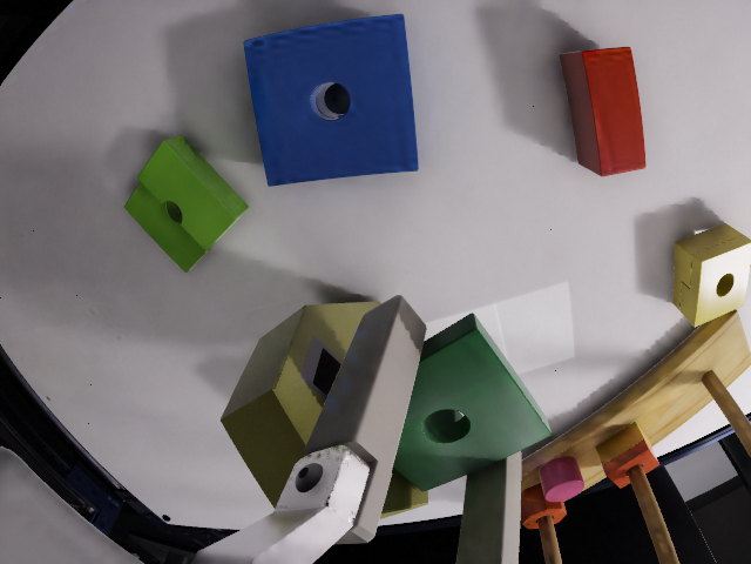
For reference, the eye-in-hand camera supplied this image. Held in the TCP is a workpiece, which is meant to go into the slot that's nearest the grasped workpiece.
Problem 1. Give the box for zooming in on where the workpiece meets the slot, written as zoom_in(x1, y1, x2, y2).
zoom_in(280, 214, 630, 564)
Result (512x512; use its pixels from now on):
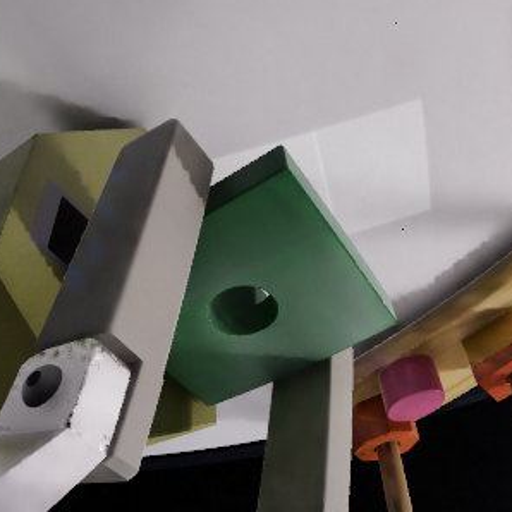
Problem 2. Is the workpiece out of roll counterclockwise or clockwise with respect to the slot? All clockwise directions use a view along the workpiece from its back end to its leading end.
Clockwise
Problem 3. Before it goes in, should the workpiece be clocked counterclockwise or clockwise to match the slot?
counterclockwise
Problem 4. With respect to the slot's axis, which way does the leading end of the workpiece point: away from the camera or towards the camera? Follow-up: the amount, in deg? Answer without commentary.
1 deg towards
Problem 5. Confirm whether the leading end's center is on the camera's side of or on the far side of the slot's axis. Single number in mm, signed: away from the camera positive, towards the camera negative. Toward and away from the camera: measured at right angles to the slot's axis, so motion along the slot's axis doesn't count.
-3.5
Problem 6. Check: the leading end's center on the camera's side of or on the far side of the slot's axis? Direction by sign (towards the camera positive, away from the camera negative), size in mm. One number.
3.5
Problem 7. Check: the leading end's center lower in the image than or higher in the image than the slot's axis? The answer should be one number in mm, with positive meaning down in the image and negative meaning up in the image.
13.7
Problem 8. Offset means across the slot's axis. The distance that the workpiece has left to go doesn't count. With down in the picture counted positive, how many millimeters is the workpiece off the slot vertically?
13.7 mm
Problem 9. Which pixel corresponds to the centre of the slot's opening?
(128, 284)
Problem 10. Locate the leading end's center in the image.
(149, 328)
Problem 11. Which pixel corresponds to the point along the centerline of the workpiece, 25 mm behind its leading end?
(225, 292)
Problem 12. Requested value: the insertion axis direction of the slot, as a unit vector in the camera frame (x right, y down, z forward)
[-0.77, 0.53, 0.35]
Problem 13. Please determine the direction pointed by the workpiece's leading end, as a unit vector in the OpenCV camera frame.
[-0.78, 0.53, 0.33]
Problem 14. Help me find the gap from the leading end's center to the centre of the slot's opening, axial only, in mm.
1.9
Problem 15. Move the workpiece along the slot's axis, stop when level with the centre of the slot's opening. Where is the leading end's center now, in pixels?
(143, 330)
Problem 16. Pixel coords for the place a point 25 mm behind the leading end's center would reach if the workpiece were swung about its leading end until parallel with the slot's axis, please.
(224, 293)
